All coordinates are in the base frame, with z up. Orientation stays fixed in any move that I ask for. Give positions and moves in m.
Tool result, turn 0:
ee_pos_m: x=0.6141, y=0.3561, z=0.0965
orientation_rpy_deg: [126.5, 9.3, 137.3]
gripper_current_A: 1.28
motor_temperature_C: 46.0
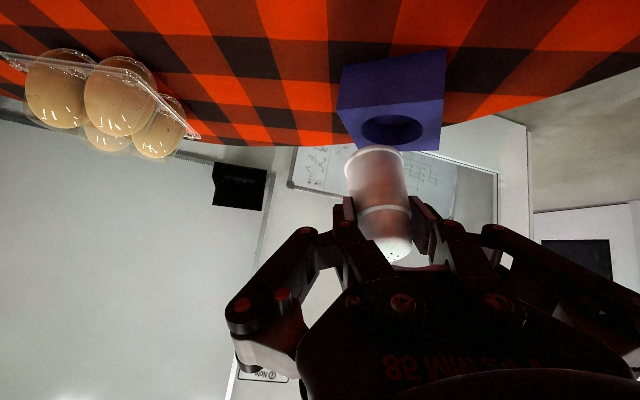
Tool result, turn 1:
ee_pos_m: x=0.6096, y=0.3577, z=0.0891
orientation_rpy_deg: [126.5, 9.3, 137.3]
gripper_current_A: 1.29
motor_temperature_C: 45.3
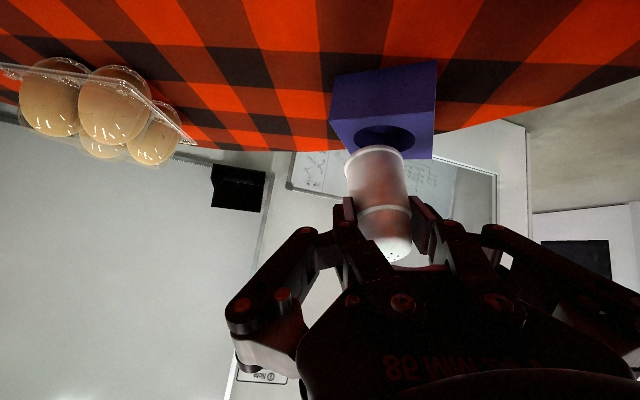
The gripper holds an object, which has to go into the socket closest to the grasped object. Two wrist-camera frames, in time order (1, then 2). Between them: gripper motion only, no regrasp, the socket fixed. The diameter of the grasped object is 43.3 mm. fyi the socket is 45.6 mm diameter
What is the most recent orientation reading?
[126.5, 9.3, 137.3]
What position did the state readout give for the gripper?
x=0.6096, y=0.3577, z=0.0891
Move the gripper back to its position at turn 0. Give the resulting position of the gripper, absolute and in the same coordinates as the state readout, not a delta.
x=0.6141, y=0.3561, z=0.0965
